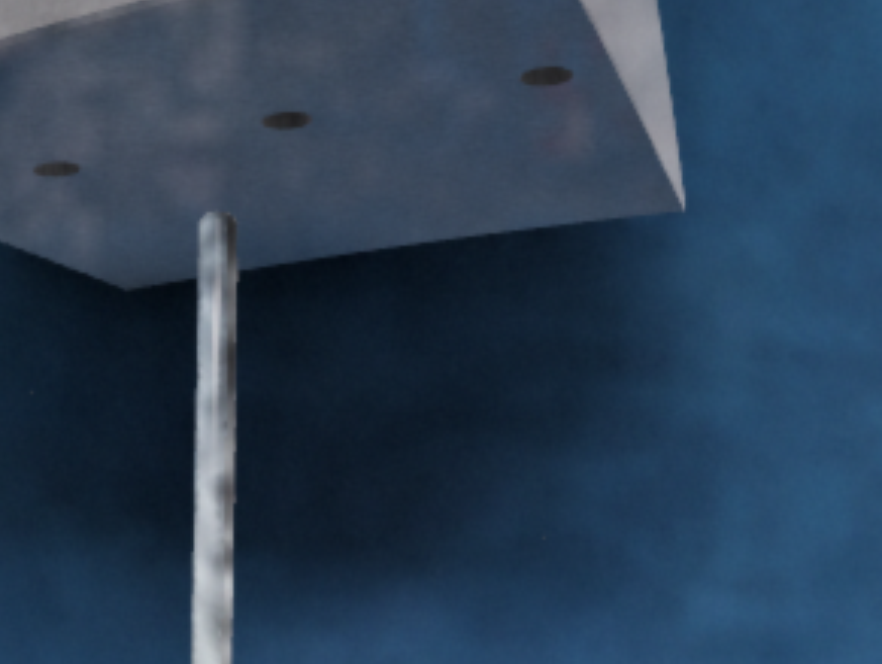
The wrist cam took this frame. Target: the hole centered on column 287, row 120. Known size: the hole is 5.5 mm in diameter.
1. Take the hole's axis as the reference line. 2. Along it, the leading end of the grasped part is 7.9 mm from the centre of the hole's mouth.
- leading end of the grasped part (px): (218, 214)
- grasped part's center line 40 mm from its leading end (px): (213, 567)
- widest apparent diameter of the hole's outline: 51 px
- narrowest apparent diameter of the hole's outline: 17 px
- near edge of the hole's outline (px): (287, 111)
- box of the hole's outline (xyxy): [261, 111, 312, 129]
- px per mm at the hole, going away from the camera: 3.1
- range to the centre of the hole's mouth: 16.5 cm
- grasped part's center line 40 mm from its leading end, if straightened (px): (240, 568)
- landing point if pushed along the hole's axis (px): (214, 149)
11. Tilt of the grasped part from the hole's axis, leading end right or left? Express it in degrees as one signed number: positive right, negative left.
4
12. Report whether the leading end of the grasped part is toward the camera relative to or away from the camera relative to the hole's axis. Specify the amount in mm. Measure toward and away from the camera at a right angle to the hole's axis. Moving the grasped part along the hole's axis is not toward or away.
away, 8 mm
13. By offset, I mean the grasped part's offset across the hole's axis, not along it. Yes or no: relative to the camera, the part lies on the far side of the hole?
Yes
